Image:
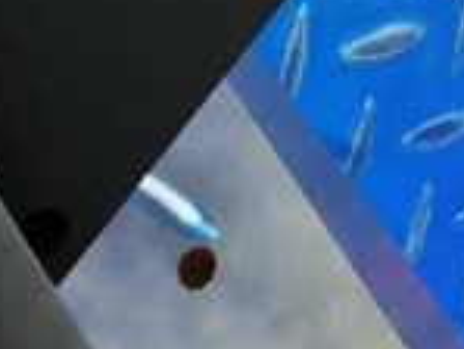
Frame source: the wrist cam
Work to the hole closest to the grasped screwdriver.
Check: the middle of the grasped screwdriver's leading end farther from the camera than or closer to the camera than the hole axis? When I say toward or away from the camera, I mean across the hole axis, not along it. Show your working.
Leading end at [214, 235], hole at [196, 268]
Gap along the axis ≈ 4.9 mm
Pushed straight in, it lands at [230, 245]
Its miss has a component of 21.1 px closer to the camera
Scale that way ≈ 5.39 px/mm
Offset = 21.1 / 5.39 = 3.9 mm
Final answer: closer
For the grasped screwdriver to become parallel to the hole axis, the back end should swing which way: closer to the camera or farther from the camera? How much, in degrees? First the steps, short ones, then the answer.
If it were straight, the grasped screwdriver would be seen about 36° from end-on
It's seen about 46° from end-on
Its back end leans 46 - 36 = 10° farther from the camera, so its leading end points closer to the camera
Final answer: 10° closer
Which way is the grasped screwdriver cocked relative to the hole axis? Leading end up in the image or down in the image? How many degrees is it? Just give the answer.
1° down
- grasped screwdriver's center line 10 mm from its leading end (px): [172, 209]
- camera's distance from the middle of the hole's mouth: 24.2 cm
